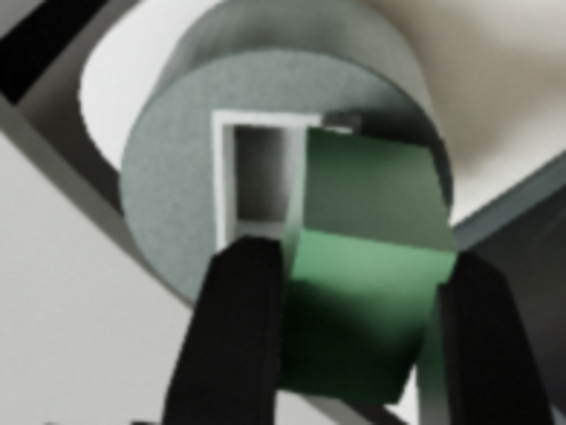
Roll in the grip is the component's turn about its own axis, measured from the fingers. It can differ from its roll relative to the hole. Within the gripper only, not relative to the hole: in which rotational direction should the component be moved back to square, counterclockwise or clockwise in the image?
Counterclockwise

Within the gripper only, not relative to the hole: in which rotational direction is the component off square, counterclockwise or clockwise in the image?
Clockwise

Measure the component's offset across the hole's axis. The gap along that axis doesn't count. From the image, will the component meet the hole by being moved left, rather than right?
Yes

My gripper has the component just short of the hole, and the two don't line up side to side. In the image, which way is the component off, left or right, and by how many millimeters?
Right, 13.8 mm

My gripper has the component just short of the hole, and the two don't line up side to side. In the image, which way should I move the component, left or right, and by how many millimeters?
Left, 13.8 mm

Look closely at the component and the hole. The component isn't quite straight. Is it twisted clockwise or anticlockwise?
clockwise
